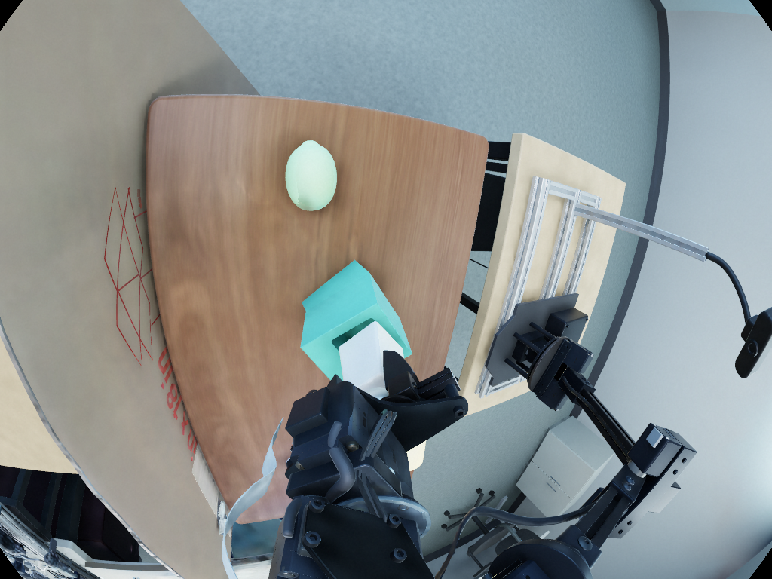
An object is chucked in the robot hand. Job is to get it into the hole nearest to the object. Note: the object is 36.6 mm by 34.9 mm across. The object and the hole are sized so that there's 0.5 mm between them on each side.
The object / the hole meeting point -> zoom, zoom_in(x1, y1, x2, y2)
zoom_in(310, 260, 470, 420)
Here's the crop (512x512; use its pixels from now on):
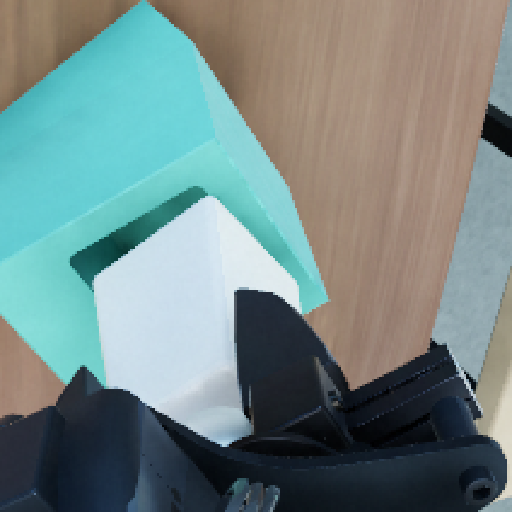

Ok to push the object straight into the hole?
No. Tilt the object's back end 2.2° to the right, pivoting on its leading end. Turn it 7.8° clockwise, as seen from its back end. Shift the object 5.6 mm to the left and 0.6 mm further from the camera. Then push it straight in.

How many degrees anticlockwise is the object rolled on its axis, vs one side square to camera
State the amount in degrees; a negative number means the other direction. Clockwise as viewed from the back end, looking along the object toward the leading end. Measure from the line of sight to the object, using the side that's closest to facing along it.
33.9

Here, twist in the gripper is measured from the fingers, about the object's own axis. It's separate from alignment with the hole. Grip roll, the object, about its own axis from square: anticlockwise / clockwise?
Anticlockwise
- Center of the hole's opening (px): (171, 273)
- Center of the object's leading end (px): (196, 282)
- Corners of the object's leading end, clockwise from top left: (89, 278), (210, 189), (300, 284), (183, 364)
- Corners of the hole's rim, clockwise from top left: (65, 259), (199, 182), (273, 285), (146, 354)
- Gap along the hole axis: 6.2 mm
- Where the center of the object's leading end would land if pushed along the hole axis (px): (193, 267)
